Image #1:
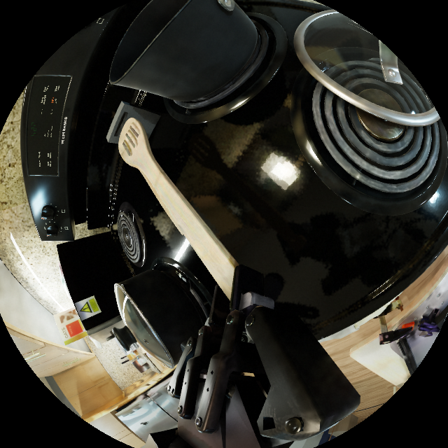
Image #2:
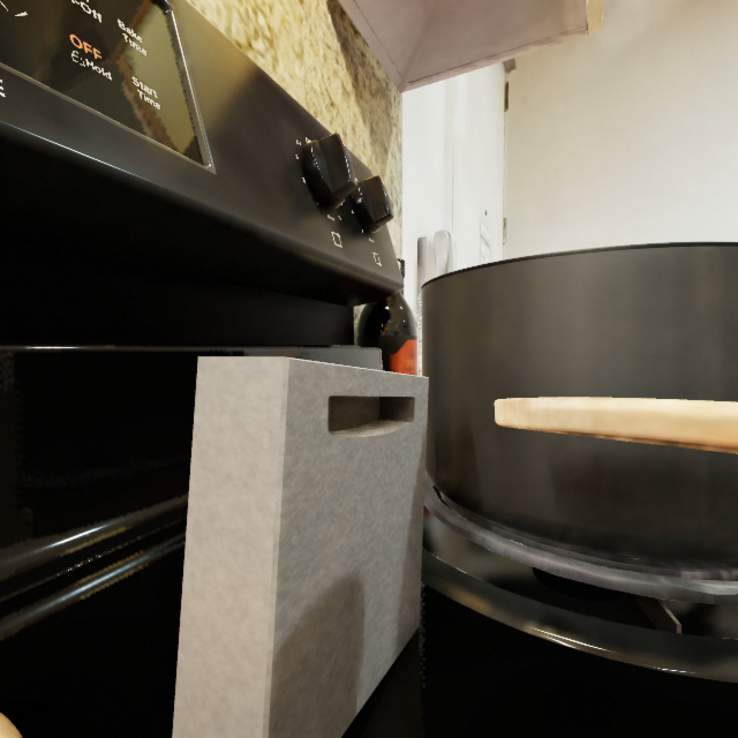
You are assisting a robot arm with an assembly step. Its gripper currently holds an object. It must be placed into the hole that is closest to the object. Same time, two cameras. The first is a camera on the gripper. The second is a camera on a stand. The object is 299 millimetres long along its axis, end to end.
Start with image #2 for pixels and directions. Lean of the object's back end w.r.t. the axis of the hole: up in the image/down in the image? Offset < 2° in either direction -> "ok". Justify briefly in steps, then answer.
Leading end at (496, 411)
30 mm back along its center line: (664, 419)
If it were straight, that would be at (664, 422)
The difference has a component of 2.5 px up in the image
At about 5.44 px/mm, that's 2.5 / 5.44 = 0.5 mm
Its back end leans asin(0.5 / 30) = 1° that way, so its leading end points down in the image
Answer: ok
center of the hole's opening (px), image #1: (121, 124)
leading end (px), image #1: (123, 128)
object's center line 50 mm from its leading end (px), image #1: (132, 141)
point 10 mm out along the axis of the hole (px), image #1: (122, 126)
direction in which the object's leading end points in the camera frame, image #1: [-0.62, -0.73, 0.28]
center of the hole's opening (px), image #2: (379, 415)
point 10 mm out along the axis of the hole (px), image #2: (418, 418)
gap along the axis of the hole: 27.6 mm
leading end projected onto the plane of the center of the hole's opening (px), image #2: (383, 404)
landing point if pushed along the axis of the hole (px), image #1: (120, 123)
